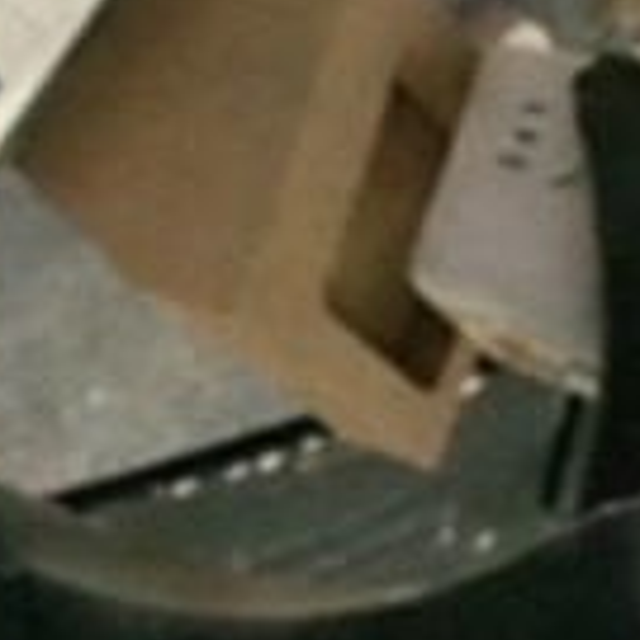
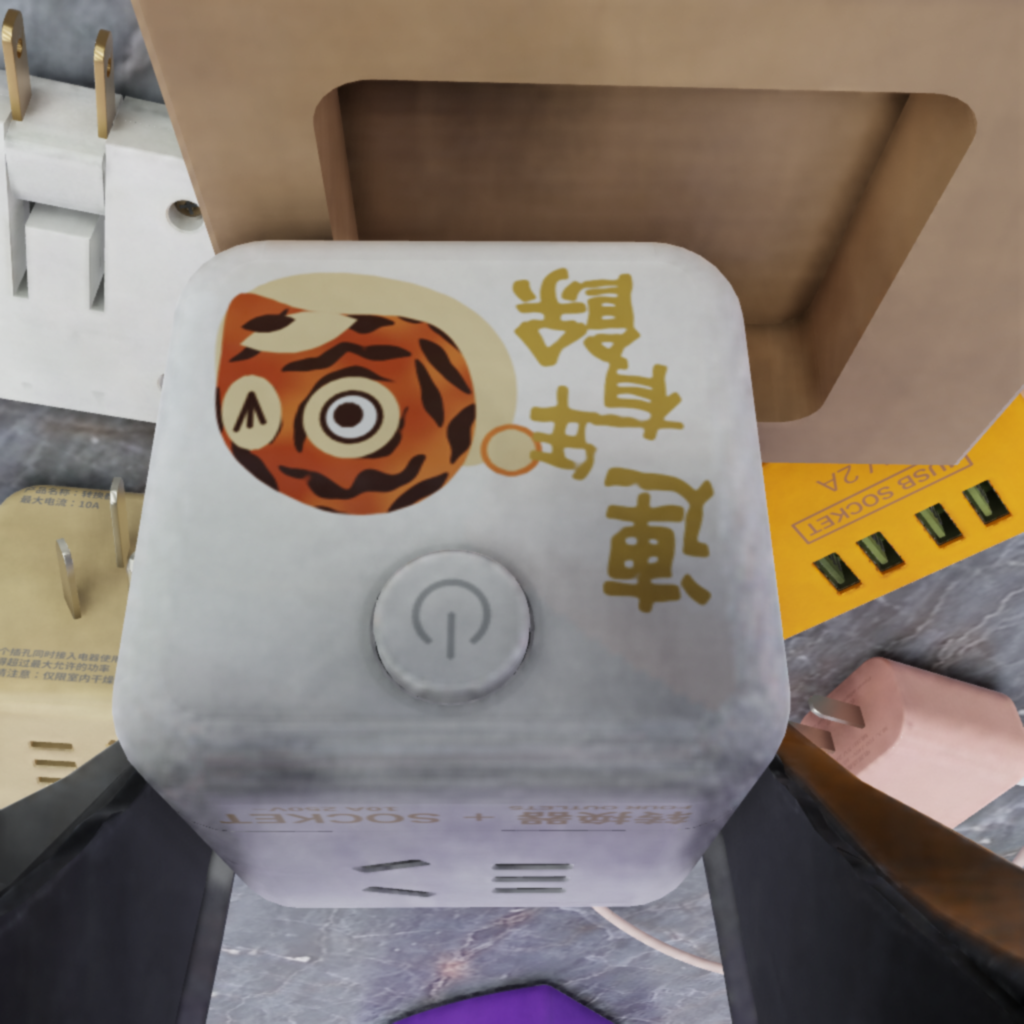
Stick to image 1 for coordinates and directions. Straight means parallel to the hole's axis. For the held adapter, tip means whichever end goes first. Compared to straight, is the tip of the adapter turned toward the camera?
No
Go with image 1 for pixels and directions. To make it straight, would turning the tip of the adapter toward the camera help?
Yes
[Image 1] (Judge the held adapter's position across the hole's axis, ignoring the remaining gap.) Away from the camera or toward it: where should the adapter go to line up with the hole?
Toward it
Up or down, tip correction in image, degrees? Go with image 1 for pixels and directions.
Down 4°
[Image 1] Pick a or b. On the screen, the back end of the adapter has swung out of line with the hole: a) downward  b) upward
a
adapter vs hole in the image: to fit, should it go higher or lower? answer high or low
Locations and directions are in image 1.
low
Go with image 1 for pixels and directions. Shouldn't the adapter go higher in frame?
No
